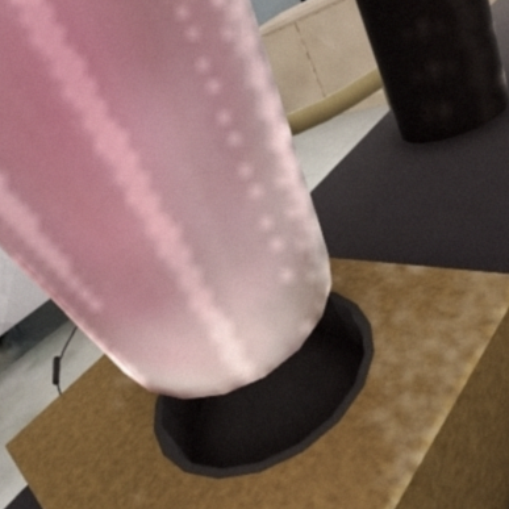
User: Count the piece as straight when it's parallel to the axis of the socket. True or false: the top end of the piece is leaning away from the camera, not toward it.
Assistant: False

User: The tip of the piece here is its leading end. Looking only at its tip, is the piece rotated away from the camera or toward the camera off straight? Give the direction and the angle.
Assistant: Away from the camera, 17°

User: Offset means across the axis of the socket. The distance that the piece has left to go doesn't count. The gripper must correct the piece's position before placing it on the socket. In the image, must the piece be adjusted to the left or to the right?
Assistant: To the left

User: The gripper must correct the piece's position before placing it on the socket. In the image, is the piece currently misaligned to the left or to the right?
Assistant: To the right

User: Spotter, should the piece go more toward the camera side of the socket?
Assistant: Yes
